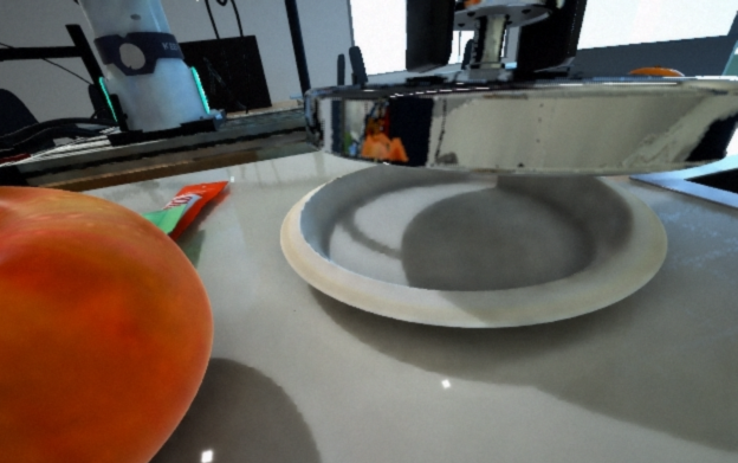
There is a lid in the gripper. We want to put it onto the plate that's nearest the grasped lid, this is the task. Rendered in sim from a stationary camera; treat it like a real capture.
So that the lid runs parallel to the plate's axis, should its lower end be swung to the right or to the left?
Right
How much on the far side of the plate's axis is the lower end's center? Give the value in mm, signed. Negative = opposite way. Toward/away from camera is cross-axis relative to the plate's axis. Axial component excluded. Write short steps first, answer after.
Lower end at (474, 137), plate at (445, 198)
Gap along the axis ≈ 28.4 mm
Pushed straight on, it lands at (469, 203)
Its miss has a component of 5.4 px nearer to the camera
Scale that way ≈ 0.9 px/mm
Offset = 5.4 / 0.9 = 6.0 mm
Answer: -6.0
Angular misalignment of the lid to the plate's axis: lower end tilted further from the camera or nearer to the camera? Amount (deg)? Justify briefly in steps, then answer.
If it were straight, the lid would be seen about 77° from end-on
It's seen about 83° from end-on
Its upper end leans 83 - 77 = 6° further from the camera, so its lower end points nearer to the camera
Answer: Nearer, 6 degrees
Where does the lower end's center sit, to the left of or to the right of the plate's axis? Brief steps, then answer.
Lower end at (474, 137), plate at (445, 198)
Gap along the axis ≈ 28.4 mm
Pushed straight on, it lands at (469, 203)
Its miss has a component of 23.7 px to the right
Scale that way ≈ 2.33 px/mm
Offset = 23.7 / 2.33 = 10.2 mm
Answer: Right
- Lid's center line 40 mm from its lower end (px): (492, 10)
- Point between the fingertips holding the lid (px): (486, 72)
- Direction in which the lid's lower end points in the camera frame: [0.02, 0.90, 0.44]
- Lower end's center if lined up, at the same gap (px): (447, 135)
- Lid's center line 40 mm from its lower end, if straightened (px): (484, 10)
